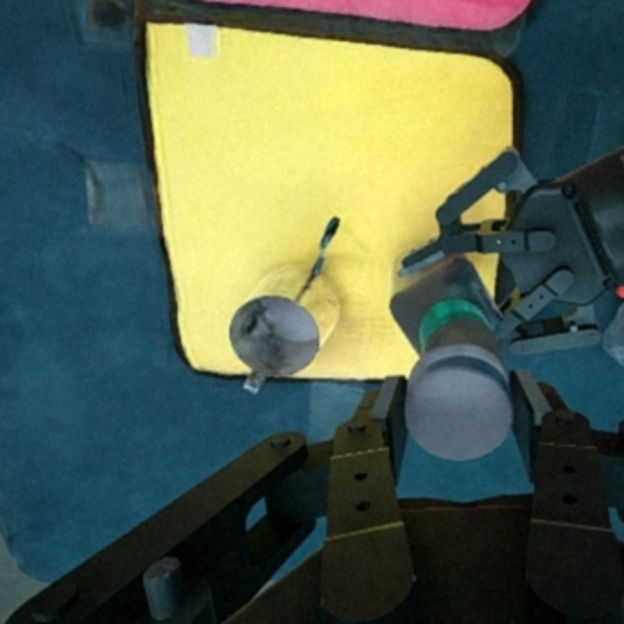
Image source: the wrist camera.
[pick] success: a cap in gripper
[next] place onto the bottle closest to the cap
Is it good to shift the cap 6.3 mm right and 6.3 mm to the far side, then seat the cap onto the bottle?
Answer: No. Tilt the cap's tail end 6 degrees right, pivoting on its leading end. Then make that move, and push it straight on.
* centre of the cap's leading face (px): (457, 387)
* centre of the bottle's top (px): (471, 378)
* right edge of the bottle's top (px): (506, 368)
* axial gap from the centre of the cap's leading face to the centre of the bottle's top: 14.3 mm
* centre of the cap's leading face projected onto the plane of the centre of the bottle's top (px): (453, 370)
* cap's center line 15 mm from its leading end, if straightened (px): (463, 407)
